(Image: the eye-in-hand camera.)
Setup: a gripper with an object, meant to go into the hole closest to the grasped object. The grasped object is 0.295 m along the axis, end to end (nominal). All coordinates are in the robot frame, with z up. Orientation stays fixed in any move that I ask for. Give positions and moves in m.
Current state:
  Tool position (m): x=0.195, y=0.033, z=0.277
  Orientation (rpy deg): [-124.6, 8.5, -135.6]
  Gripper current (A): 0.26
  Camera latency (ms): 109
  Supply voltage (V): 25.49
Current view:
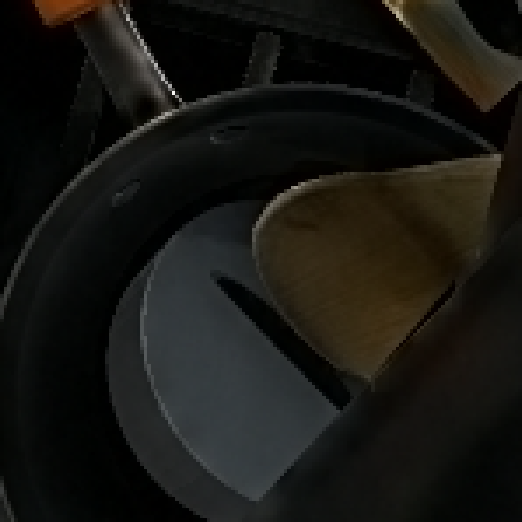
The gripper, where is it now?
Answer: x=0.195, y=0.033, z=0.277
